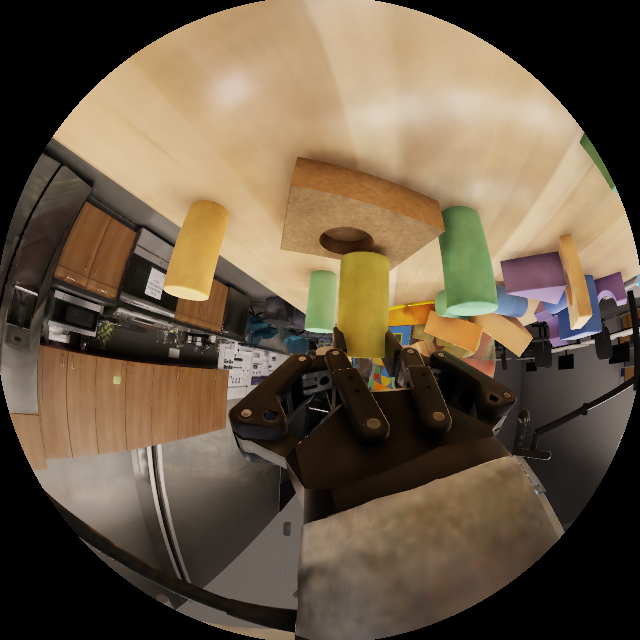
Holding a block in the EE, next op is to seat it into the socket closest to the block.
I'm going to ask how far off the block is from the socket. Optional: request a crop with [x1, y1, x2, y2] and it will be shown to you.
[260, 180, 450, 370]
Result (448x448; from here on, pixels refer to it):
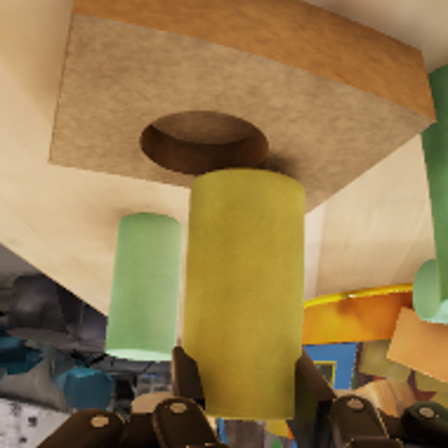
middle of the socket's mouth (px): (204, 146)
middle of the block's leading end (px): (247, 187)
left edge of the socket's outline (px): (140, 145)
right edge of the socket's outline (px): (268, 149)
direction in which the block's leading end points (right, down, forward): [0.07, -1.00, 0.06]
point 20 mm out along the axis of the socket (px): (201, 205)
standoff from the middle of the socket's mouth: 5 mm
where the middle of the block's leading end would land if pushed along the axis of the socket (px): (247, 174)
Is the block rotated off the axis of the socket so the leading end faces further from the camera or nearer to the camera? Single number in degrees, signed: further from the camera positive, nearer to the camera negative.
-8
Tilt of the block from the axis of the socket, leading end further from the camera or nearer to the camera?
nearer
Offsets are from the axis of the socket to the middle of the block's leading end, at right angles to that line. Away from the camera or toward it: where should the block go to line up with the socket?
Toward it
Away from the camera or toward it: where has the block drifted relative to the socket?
Away from it
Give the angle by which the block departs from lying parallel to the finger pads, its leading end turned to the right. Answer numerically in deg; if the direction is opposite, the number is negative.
4
